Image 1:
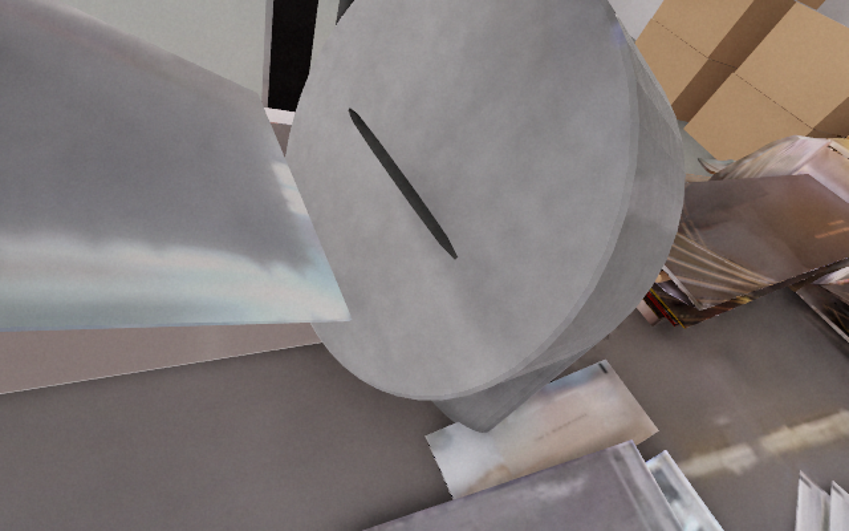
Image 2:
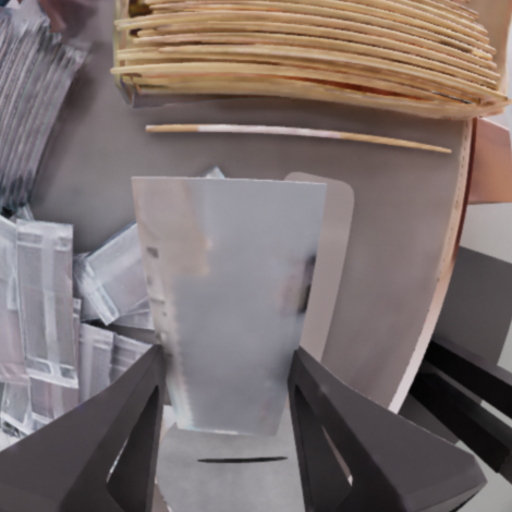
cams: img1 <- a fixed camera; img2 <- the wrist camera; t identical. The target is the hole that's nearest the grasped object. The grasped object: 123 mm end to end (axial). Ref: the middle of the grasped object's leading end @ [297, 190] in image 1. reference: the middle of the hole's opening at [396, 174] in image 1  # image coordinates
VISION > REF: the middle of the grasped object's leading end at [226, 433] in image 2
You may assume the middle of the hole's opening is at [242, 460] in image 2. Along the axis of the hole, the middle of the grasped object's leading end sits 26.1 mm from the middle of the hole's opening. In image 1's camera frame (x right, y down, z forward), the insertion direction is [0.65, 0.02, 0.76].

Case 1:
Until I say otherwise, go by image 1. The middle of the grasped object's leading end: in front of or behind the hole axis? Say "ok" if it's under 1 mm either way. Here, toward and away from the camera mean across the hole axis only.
in front

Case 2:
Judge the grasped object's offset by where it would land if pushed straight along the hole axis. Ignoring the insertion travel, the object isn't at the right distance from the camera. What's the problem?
It's too close to the camera.

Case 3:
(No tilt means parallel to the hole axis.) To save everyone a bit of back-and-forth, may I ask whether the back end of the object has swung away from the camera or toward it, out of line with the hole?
Toward

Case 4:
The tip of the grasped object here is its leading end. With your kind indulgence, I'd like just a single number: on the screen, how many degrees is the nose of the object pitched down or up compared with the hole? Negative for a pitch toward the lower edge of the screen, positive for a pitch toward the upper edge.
-5°

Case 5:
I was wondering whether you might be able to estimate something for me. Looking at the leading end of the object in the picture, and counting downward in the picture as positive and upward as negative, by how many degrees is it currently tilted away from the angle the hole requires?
+5°

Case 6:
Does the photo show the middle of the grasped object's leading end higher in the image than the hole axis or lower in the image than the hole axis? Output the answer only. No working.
lower

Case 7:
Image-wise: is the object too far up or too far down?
Too far down
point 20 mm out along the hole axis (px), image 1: [316, 153]
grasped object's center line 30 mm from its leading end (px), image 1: [47, 120]
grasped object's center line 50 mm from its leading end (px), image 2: [226, 374]
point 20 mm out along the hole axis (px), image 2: [244, 443]
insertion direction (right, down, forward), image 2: [-0.01, 0.93, 0.37]
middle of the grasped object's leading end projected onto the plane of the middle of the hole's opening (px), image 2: [226, 457]
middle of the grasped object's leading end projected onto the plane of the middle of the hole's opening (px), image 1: [408, 210]

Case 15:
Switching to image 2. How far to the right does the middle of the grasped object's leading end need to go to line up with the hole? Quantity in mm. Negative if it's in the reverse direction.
9
